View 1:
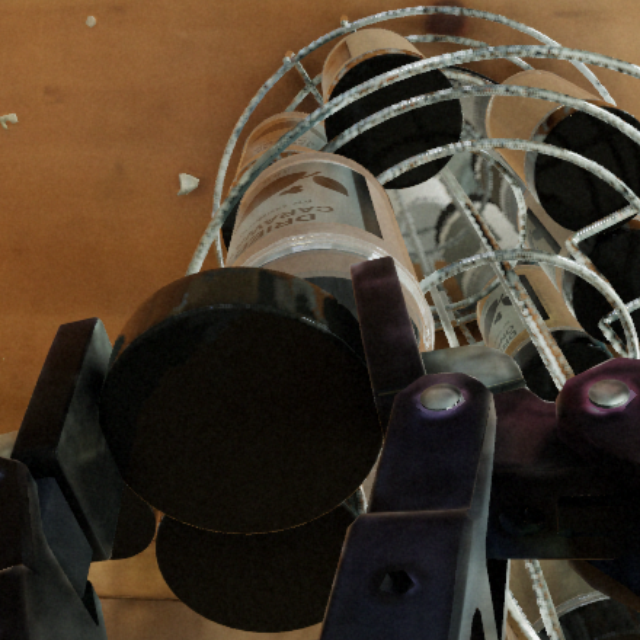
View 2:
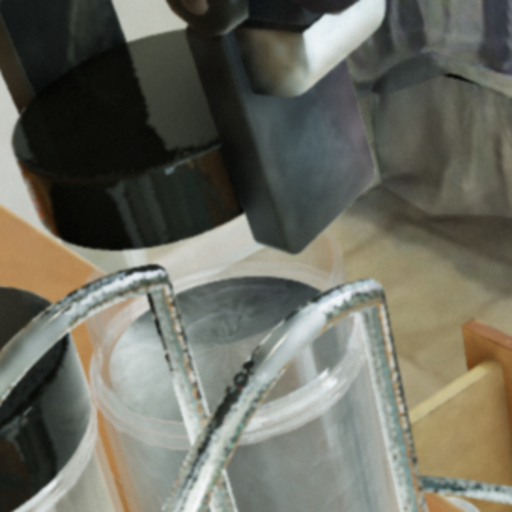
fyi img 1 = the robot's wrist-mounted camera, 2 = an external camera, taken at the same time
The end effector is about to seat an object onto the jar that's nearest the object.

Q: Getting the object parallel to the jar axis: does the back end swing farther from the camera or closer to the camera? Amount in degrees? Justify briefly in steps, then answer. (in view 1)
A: If it were straight, the object would be seen about 29° from end-on
It's seen about 34° from end-on
Its back end leans 34 - 29 = 5° farther from the camera, so its leading end points closer to the camera
Answer: Closer, 5°

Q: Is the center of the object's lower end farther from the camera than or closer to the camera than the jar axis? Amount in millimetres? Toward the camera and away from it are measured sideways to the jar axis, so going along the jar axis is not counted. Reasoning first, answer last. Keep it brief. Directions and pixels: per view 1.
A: View 1: leading end at (243, 386), jar at (323, 374)
View 2: leading end at (169, 163), jar at (209, 272)
Let g be the gap along the axis, d the offset away from view 1's camera, and s the offset to the right in view 1
s ≈ -13.5 mm
In view 1 it looks 1.5 mm out along the axis: 0.47 g + 0.88 d + 0.08 s = 1.5
In view 2 it looks 17.9 mm out along the axis: 0.86 g - 0.2 d - 0.47 s = 17.9
Solving: g = 12.6 mm, d = -3.8 mm
Answer: Closer, 3.8 mm

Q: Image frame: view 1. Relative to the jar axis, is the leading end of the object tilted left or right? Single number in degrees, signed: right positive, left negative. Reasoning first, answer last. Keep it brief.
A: Leading end at (243, 386)
10 mm back along its center line: (241, 422)
If it were straight, that would be at (238, 417)
The difference has a component of 3.1 px right
At about 6.53 px/mm, that's 3.1 / 6.53 = 0.5 mm
Its back end leans asin(0.5 / 10) = 3° that way, so its leading end points left
Answer: -3

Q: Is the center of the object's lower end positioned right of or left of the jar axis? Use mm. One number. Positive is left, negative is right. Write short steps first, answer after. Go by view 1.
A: Leading end at (243, 386), jar at (323, 374)
Gap along the axis ≈ 12.6 mm
Pushed straight on, it lands at (248, 352)
Its miss has a component of 76.3 px left
Scale that way ≈ 5.64 px/mm
Offset = 76.3 / 5.64 = 13.5 mm
Answer: +13.5
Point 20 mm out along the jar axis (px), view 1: (325, 433)
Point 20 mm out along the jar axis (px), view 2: (180, 155)
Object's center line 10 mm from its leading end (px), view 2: (151, 109)
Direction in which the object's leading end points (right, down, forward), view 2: [0.28, 0.85, 0.45]
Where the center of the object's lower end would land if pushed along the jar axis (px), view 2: (186, 232)

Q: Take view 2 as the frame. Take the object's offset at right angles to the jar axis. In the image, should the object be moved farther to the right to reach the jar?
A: Yes

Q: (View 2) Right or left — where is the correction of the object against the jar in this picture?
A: Right
